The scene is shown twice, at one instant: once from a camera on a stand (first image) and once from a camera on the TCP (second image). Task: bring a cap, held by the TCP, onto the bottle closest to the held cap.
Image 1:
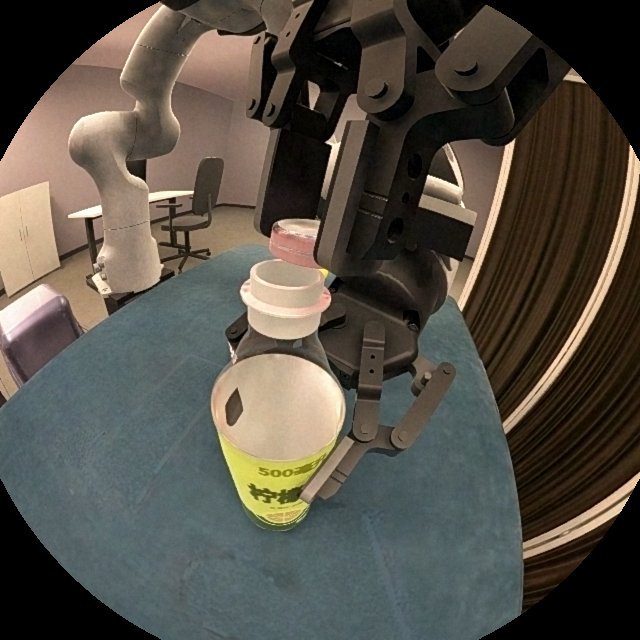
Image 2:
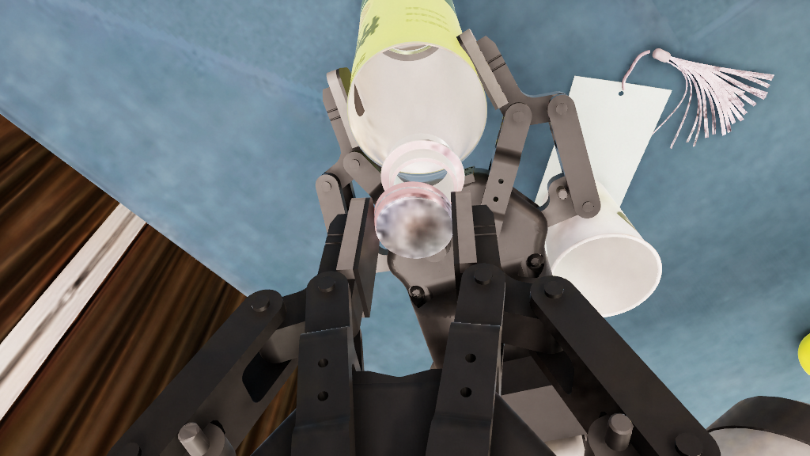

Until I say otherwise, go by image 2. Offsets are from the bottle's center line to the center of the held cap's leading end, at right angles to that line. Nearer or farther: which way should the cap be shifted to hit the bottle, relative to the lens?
Nearer
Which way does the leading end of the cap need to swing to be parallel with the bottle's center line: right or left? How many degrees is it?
0.8° left
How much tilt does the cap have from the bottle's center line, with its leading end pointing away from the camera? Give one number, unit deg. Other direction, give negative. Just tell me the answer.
-0.5
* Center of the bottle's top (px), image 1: (287, 271)
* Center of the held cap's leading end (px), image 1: (313, 252)
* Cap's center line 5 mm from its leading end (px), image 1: (315, 237)
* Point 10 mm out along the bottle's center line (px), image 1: (290, 242)
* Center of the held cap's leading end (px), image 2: (413, 215)
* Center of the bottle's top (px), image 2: (423, 188)
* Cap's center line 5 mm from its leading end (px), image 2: (413, 223)
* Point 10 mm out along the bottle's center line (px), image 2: (423, 203)
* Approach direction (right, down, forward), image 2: [0.04, -0.59, 0.81]
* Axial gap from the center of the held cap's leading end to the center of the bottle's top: 7.4 mm
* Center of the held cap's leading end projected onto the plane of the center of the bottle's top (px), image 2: (414, 203)
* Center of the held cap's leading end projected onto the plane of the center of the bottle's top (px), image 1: (310, 273)
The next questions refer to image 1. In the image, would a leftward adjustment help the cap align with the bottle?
Yes
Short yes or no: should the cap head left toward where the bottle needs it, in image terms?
Yes
